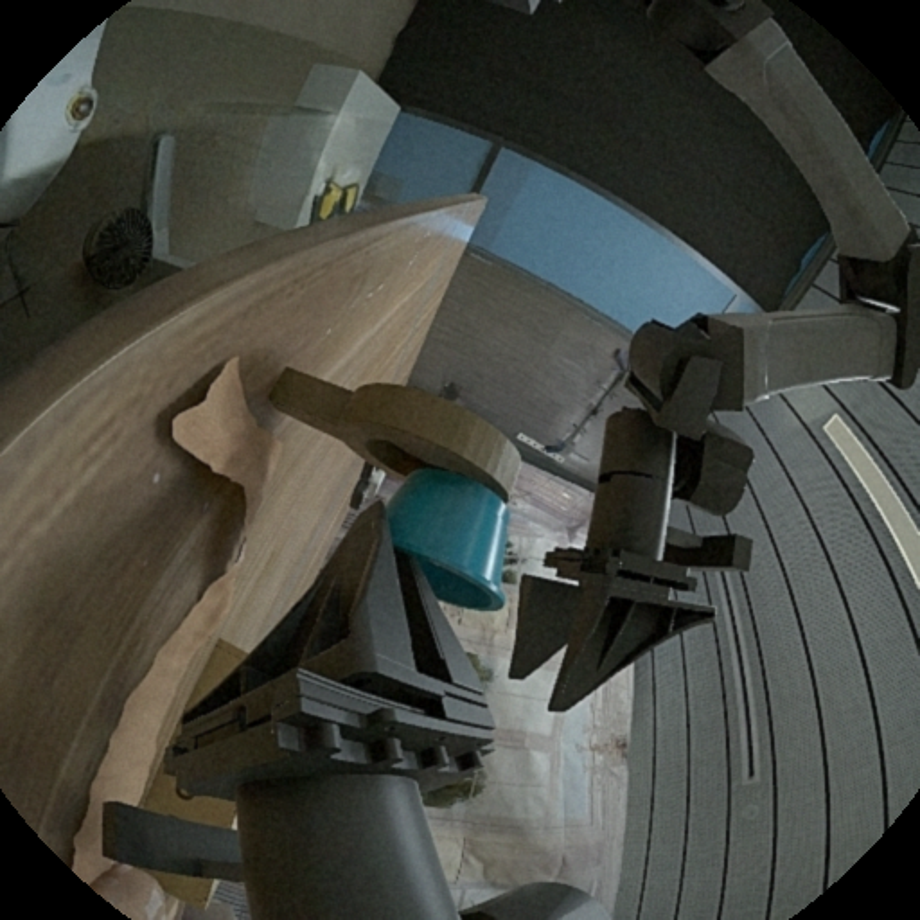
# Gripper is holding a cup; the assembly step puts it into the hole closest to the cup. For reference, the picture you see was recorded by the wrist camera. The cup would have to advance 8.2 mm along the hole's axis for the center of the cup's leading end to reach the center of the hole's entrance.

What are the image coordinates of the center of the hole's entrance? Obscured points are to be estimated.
(419, 469)

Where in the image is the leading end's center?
(456, 501)

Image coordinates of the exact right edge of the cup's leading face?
(506, 523)

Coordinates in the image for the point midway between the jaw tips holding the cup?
(379, 516)

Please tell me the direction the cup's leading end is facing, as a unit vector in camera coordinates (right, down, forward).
[0.34, -0.79, 0.51]

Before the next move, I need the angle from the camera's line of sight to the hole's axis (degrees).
76°

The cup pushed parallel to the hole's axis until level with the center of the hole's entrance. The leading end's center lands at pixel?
(462, 486)

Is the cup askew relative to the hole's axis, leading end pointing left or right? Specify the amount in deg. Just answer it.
right, 1°

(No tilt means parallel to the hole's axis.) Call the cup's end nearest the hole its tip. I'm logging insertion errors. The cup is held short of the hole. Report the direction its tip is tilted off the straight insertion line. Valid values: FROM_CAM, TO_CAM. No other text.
FROM_CAM

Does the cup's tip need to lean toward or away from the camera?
It needs to lean toward the camera.
